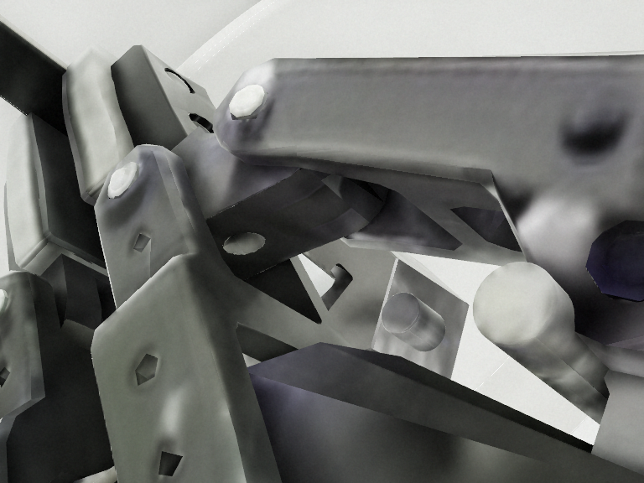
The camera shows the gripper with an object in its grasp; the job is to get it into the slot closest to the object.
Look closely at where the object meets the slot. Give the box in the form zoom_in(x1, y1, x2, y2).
zoom_in(260, 230, 420, 390)
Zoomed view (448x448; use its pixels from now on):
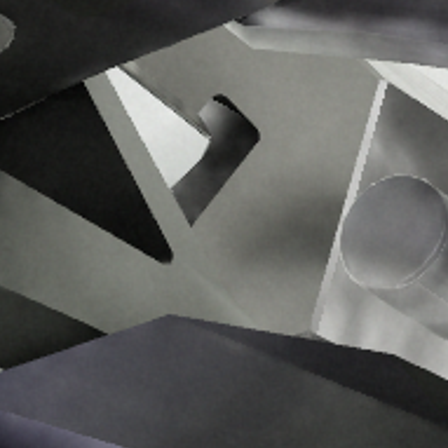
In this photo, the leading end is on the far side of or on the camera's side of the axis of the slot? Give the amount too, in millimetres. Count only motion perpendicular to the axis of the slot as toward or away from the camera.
camera's side, 4.6 mm
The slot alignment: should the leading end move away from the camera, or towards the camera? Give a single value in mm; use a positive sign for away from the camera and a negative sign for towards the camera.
4.6
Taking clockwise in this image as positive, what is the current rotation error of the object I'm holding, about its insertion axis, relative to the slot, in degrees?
+9°
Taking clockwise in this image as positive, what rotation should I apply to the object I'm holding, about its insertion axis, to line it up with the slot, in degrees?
-9°
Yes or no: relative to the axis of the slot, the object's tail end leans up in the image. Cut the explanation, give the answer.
yes
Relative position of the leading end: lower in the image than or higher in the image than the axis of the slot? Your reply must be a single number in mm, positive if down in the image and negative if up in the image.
0.1
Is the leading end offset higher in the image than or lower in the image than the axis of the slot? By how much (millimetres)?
lower, 0.1 mm
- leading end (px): (165, 175)
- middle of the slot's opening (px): (183, 184)
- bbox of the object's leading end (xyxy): [111, 120, 220, 231]
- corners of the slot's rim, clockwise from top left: (218, 88), (263, 134), (147, 282), (106, 231)
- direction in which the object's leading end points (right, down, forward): [0.61, 0.50, 0.61]
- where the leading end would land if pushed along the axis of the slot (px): (215, 202)
